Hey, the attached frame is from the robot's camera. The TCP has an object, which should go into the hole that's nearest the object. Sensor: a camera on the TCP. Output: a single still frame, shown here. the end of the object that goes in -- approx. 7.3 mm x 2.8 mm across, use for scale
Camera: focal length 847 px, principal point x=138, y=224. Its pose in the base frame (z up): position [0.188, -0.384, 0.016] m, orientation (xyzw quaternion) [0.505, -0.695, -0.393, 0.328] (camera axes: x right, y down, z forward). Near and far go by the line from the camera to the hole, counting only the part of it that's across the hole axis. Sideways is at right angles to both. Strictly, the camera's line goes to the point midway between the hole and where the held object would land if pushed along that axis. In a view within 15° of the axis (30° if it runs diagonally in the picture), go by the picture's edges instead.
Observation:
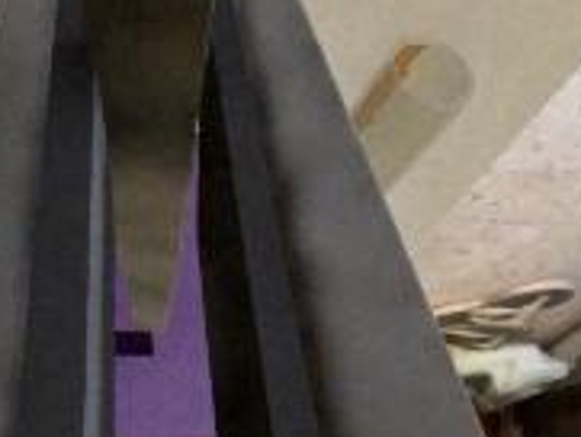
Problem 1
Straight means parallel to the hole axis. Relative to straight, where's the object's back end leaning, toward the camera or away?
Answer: It's leaning toward the camera.
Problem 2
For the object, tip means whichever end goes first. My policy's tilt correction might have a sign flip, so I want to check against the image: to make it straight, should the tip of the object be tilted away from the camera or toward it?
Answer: The tip should be tilted toward the camera.
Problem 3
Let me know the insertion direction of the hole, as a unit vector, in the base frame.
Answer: [-0.89, 0.46, 0.00]
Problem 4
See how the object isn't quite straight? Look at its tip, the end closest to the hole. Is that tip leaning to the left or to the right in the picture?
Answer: Right
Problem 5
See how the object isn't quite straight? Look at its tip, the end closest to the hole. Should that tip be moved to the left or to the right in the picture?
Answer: Left
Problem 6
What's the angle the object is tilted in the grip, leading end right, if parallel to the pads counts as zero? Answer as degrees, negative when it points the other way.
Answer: -0.2
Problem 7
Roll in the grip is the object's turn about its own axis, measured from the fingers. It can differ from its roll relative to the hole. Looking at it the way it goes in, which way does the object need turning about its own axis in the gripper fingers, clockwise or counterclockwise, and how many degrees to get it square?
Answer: 10.5° counterclockwise
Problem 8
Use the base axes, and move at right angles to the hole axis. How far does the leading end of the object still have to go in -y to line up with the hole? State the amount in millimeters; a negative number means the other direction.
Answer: -2
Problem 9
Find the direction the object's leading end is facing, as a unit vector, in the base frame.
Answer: [-0.95, 0.25, -0.21]
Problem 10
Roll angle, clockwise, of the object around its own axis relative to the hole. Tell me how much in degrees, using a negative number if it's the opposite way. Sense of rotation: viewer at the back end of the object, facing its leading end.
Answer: 11.1
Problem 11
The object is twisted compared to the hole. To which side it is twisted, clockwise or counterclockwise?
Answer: Clockwise
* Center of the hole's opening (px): x=129, y=343
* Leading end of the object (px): x=150, y=325
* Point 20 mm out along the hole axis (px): x=149, y=304
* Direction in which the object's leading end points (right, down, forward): [0.01, 0.28, 0.96]
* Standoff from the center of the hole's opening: 11 mm
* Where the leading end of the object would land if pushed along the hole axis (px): x=139, y=345
